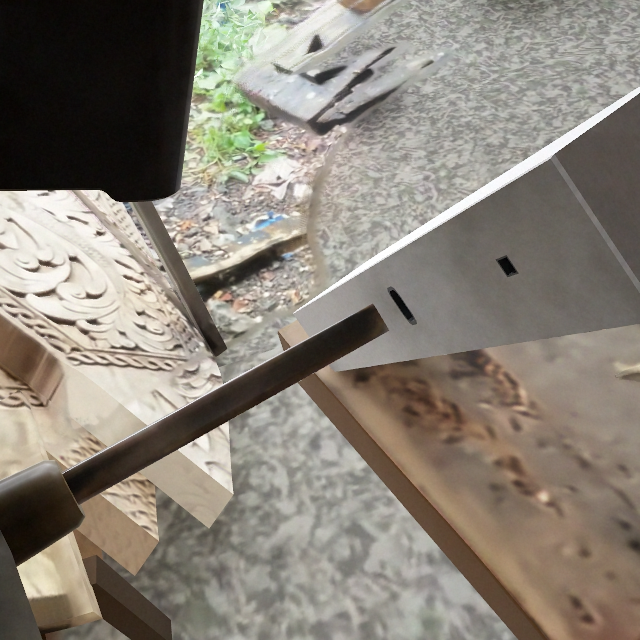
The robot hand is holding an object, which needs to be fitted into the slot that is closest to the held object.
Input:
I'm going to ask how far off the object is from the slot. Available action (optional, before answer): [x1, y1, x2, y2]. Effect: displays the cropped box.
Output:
[280, 210, 470, 400]
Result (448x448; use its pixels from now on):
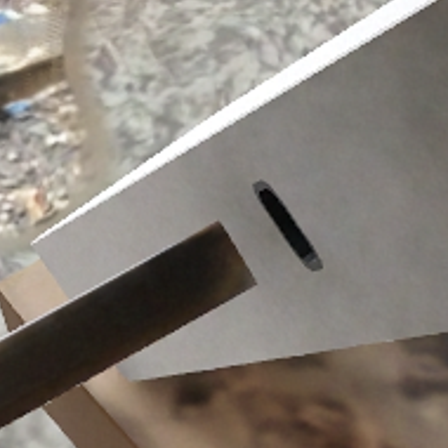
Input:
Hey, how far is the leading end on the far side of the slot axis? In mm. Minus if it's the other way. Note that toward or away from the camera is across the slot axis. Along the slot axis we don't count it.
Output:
-1.2
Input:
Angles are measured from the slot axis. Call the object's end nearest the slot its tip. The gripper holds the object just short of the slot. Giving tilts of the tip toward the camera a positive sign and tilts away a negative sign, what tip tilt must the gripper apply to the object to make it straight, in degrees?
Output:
+6°
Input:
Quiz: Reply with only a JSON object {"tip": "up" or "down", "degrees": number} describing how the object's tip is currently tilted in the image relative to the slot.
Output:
{"tip": "down", "degrees": 7}
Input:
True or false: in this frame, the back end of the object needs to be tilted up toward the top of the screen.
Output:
False
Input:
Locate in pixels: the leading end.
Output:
[238, 252]
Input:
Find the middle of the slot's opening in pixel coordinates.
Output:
[287, 226]
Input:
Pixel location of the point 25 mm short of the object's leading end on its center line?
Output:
[60, 350]
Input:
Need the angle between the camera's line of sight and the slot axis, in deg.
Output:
68°
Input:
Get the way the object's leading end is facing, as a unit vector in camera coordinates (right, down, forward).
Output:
[0.83, -0.44, 0.35]
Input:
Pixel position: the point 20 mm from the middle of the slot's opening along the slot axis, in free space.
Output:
[157, 321]
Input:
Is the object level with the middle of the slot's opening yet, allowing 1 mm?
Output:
No
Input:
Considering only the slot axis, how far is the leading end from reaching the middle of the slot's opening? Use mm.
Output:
7.5 mm
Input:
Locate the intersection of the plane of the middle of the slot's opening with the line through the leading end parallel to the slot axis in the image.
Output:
[285, 217]
